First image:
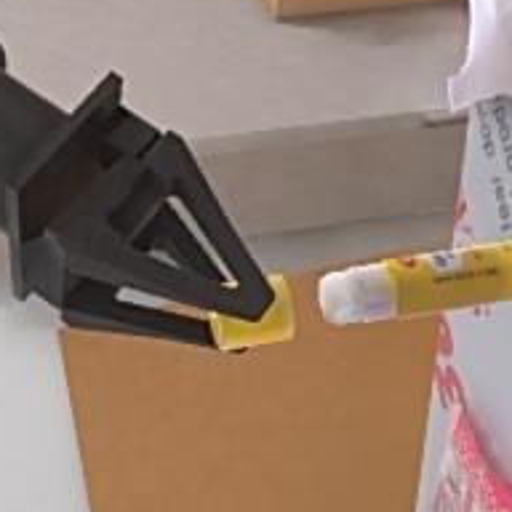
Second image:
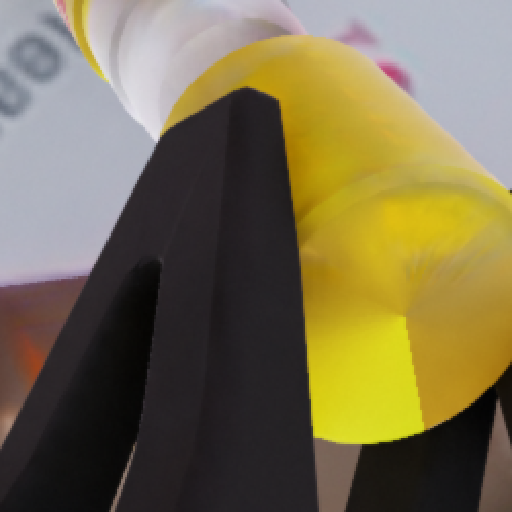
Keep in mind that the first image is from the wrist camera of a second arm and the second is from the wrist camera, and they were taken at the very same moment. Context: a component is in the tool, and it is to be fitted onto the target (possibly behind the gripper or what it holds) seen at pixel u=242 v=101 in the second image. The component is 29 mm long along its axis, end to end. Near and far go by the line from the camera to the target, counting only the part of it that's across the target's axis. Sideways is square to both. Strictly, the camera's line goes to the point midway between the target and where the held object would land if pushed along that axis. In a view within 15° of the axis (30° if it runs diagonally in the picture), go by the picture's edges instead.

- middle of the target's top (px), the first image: (322,300)
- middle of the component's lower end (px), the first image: (284,306)
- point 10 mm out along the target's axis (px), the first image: (299,304)
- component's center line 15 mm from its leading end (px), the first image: (249,312)
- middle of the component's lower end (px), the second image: (281,159)
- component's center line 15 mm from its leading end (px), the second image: (339,233)
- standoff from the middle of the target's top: 16.8 mm
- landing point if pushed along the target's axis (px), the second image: (229,90)
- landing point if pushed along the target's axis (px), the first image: (324,300)
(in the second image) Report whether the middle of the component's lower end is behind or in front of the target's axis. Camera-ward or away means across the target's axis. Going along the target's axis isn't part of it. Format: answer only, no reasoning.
in front
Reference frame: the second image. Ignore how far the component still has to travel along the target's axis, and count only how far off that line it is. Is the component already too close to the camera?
Yes
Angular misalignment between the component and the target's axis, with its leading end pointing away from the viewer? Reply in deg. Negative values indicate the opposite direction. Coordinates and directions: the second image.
+0.2
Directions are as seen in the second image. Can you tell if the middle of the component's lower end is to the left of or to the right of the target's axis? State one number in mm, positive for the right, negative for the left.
-0.4
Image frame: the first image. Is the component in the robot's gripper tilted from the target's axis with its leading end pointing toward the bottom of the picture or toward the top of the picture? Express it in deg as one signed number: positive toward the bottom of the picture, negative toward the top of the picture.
-0.6
